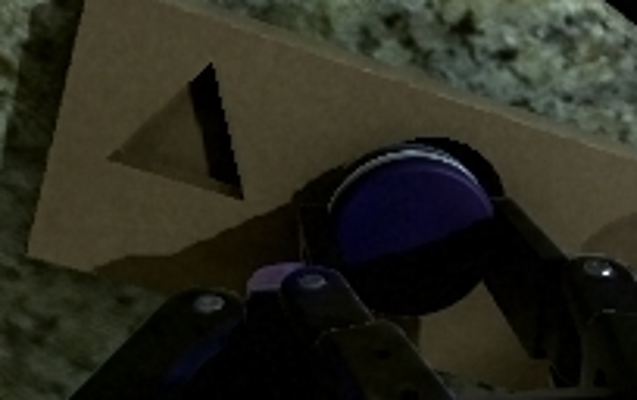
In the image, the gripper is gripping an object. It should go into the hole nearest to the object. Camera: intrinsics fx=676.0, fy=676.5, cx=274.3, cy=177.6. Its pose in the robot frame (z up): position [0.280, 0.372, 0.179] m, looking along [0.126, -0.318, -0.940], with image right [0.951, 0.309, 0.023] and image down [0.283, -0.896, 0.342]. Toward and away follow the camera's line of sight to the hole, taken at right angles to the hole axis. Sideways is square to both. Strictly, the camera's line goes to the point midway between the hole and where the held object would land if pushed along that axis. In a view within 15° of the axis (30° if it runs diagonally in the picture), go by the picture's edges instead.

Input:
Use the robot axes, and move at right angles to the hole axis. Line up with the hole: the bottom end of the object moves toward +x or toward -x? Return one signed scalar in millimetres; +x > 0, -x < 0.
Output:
5.4
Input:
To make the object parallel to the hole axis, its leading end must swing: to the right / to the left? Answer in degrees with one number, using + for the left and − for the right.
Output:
0
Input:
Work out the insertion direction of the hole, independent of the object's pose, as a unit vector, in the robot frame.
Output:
[0.00, 0.00, -1.00]
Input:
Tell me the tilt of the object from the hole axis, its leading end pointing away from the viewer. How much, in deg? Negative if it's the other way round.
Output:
0
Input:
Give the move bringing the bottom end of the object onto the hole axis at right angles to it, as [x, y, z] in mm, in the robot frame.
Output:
[5.4, 2.6, 0.0]
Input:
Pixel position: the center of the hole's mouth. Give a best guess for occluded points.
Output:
(424, 215)
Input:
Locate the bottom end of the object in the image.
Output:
(401, 219)
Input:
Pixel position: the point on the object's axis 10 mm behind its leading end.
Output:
(409, 236)
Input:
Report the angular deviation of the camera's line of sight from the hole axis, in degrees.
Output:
27°
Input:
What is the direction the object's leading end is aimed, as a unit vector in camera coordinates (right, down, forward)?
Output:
[-0.02, -0.34, 0.94]
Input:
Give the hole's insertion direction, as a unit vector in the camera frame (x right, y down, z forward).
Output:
[-0.02, -0.34, 0.94]
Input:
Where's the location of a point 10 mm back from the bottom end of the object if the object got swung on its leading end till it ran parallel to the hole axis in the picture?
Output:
(409, 236)
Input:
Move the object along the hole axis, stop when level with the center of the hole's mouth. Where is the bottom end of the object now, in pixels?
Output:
(400, 218)
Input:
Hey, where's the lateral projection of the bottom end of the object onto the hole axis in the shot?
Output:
(425, 216)
